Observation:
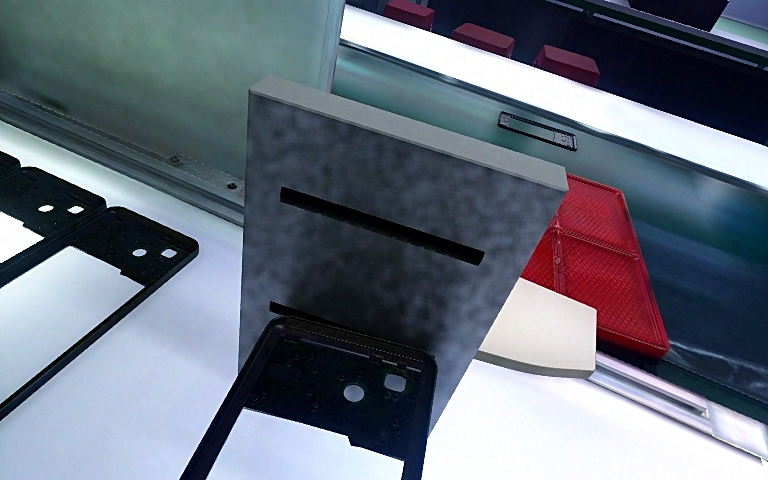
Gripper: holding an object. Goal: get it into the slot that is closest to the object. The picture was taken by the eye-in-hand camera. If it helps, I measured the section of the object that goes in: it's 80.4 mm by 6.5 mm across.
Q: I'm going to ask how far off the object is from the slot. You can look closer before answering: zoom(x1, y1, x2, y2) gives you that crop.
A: zoom(190, 140, 530, 480)
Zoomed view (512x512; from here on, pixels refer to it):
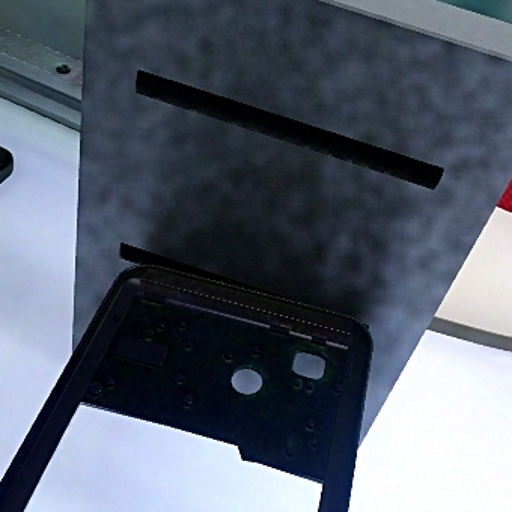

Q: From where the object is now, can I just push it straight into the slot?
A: Not yet. Turn the object 5° clockwise, as seen from its tail end. Shift the object 2.5 mm left. Then guide it straight in.

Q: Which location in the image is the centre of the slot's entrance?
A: (242, 291)

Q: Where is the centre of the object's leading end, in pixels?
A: (249, 295)

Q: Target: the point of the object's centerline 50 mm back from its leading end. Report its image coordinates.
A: (198, 441)

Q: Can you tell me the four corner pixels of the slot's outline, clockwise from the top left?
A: (120, 242), (369, 325), (363, 339), (119, 257)

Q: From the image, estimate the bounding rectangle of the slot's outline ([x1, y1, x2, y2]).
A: [119, 242, 369, 339]

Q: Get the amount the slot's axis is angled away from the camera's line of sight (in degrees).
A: 51°

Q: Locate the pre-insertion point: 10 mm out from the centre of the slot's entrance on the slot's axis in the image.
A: (232, 315)

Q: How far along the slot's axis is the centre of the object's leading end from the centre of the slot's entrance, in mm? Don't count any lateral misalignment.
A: 0.4 mm

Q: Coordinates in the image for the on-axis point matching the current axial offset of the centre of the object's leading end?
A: (241, 292)

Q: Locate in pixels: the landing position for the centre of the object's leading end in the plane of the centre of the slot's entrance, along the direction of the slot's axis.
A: (249, 294)
